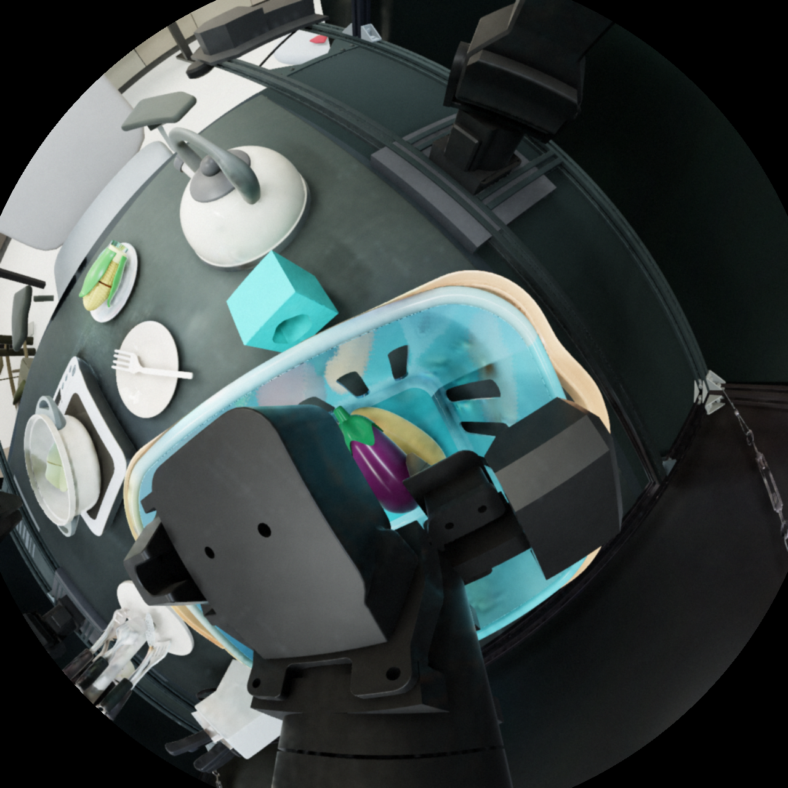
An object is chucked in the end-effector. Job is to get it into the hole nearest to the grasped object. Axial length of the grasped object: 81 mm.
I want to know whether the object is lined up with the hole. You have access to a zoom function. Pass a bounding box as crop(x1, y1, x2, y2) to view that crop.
crop(150, 240, 520, 610)
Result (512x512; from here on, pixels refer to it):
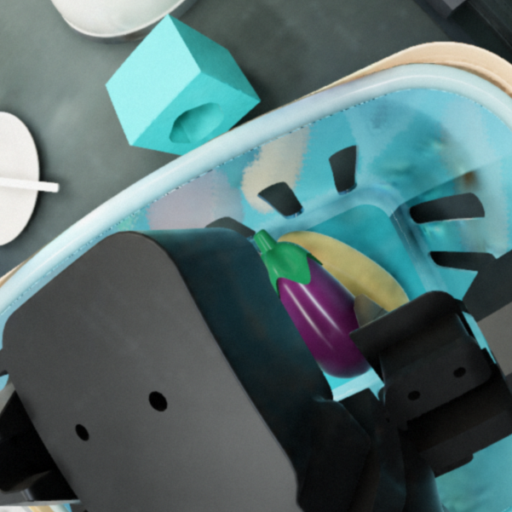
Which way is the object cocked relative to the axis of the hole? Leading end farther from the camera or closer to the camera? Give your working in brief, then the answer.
If it were straight, the object would be seen about 75° from end-on
It's seen about 92° from end-on
Its rear end leans 92 - 75 = 17° farther from the camera, so its leading end points closer to the camera
So: closer
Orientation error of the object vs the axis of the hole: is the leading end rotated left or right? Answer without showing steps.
left
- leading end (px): (257, 232)
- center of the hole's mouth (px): (197, 124)
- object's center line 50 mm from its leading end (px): (326, 320)
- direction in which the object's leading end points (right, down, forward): [-0.59, -0.80, -0.12]
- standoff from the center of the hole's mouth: 62.3 mm
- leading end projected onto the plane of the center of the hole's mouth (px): (196, 124)
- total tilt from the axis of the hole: 19 degrees
